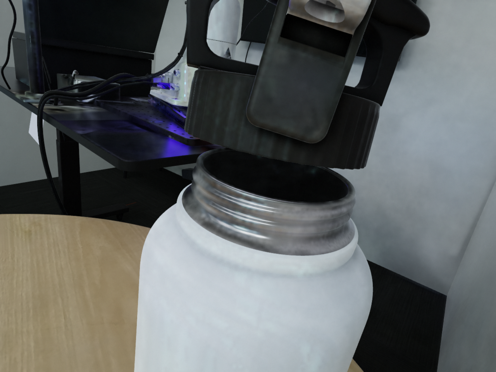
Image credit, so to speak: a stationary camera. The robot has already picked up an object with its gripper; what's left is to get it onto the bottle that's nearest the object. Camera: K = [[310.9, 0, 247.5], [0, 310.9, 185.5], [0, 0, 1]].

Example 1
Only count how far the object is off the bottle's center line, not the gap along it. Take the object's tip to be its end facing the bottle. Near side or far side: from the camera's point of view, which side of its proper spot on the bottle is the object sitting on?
Far side
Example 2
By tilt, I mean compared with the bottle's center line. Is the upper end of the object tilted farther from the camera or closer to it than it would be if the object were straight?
farther
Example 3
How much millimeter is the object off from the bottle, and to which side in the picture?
3 mm to the left
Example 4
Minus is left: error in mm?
-3 mm
